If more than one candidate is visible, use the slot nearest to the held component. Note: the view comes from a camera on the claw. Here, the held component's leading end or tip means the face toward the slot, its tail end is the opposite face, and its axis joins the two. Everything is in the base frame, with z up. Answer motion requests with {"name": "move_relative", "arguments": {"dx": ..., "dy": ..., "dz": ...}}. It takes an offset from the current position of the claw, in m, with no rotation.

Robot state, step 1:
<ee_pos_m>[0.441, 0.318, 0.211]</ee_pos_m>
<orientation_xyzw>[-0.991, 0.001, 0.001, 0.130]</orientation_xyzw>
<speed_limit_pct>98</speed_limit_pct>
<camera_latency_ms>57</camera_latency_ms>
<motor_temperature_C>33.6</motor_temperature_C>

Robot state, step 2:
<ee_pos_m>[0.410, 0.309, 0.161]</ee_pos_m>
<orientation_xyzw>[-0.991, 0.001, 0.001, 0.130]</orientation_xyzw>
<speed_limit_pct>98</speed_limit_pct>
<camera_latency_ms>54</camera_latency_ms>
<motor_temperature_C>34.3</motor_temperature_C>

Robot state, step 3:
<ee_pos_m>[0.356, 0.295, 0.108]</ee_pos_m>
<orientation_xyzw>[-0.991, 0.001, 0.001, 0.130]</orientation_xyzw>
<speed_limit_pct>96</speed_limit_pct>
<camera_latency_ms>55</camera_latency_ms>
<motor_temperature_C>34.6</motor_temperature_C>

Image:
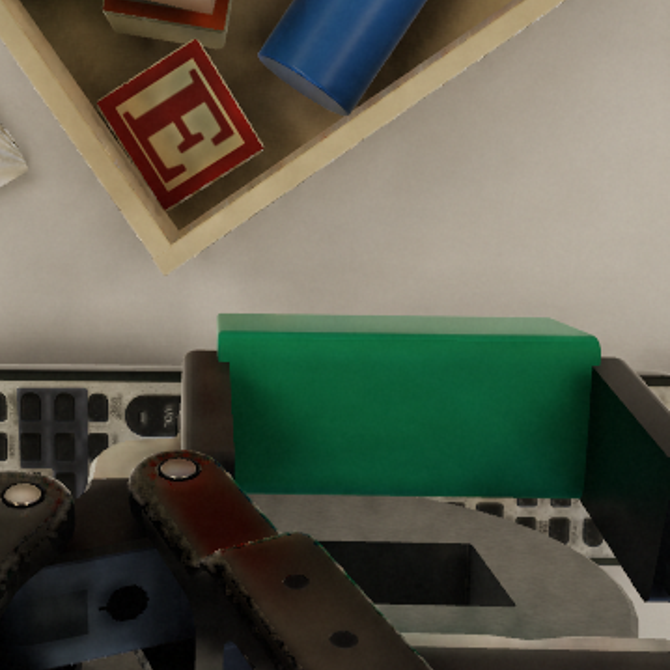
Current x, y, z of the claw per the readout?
[0.356, 0.295, 0.108]
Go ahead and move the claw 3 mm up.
{"name": "move_relative", "arguments": {"dx": 0.000, "dy": 0.000, "dz": 0.003}}
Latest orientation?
[-0.991, 0.001, 0.001, 0.130]
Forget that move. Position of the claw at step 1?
[0.441, 0.318, 0.211]
